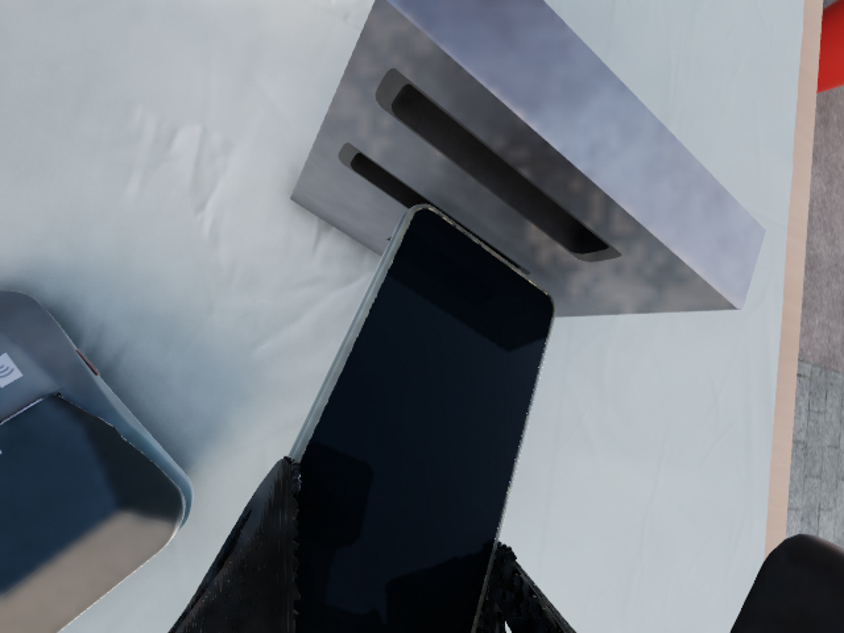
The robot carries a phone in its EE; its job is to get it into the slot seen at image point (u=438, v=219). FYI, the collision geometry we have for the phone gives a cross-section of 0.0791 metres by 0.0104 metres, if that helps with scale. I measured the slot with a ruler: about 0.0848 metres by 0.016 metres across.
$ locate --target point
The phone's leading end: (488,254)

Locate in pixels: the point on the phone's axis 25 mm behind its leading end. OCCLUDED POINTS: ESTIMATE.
(470,304)
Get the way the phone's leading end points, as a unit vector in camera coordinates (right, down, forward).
[0.34, -0.85, 0.40]
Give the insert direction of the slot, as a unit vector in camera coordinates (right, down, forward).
[0.43, -0.88, 0.22]
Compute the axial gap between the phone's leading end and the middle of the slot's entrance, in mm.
6.2
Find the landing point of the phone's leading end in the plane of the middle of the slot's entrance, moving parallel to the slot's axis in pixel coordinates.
(493,241)
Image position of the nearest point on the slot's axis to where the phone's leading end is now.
(432,231)
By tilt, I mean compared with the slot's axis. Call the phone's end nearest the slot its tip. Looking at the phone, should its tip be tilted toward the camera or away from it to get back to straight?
toward
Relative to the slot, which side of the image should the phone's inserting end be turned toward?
Right
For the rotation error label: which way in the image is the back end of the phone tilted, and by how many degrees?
Right, 3.8°
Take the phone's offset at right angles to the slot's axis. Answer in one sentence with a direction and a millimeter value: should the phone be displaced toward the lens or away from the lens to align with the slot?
It should be displaced 3.6 mm away from the lens.
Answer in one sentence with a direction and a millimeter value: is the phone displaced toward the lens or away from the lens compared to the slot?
It is displaced 3.6 mm toward the lens.
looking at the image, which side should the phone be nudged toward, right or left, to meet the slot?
left
